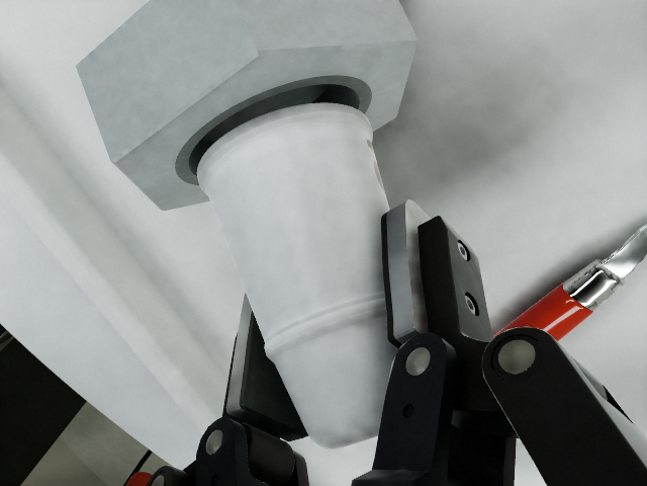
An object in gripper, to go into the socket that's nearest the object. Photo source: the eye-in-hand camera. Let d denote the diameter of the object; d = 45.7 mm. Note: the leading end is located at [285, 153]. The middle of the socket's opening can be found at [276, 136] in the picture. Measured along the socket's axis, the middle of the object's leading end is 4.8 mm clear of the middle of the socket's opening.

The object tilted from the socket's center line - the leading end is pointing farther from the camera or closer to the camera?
Farther
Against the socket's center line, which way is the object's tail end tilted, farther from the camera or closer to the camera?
Closer
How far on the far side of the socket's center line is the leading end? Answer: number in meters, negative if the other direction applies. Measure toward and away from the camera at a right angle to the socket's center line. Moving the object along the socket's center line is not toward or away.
0.0010
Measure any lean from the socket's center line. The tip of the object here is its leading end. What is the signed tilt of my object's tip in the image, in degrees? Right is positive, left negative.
5°
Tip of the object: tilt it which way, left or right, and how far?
5° to the left
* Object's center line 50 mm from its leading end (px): [346, 341]
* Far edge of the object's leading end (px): [297, 185]
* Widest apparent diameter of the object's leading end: 180 px
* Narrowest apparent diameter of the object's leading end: 80 px
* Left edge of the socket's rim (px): [192, 173]
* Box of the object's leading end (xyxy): [196, 101, 369, 195]
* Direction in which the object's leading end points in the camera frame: [-0.30, -0.91, 0.29]
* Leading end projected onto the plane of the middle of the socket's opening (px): [278, 137]
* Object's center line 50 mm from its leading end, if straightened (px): [363, 336]
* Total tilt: 8°
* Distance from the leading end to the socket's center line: 0.0010 m
